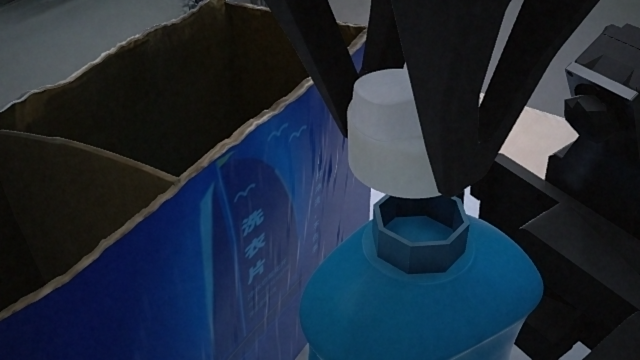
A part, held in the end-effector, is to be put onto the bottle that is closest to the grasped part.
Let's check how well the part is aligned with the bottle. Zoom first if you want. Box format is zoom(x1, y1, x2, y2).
zoom(300, 0, 560, 260)
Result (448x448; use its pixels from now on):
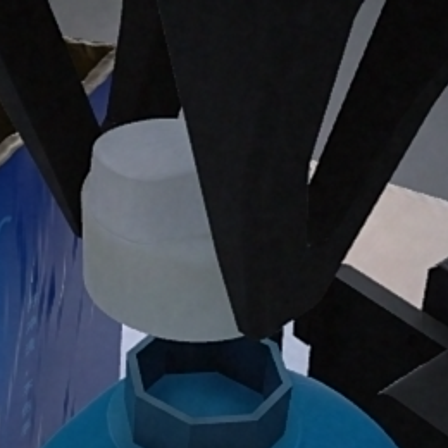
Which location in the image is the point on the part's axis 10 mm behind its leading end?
(194, 217)
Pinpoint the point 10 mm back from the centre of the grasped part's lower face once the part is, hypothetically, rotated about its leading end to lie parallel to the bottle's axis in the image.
(195, 217)
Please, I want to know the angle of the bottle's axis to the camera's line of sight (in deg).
49
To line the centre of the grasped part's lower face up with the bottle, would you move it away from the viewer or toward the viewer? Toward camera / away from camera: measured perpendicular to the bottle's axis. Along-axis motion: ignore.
Away
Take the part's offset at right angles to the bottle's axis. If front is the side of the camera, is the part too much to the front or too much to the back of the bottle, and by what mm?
Too much to the front, 2 mm.
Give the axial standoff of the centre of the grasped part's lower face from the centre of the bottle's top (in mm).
20
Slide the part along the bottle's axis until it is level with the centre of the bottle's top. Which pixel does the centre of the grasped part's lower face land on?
(181, 374)
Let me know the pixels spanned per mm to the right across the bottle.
6.4
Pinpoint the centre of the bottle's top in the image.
(208, 368)
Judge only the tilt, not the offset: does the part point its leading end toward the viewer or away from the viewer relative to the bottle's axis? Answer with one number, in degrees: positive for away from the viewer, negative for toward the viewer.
-1
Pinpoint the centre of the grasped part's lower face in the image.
(190, 273)
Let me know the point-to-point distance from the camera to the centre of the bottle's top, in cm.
18.8 cm
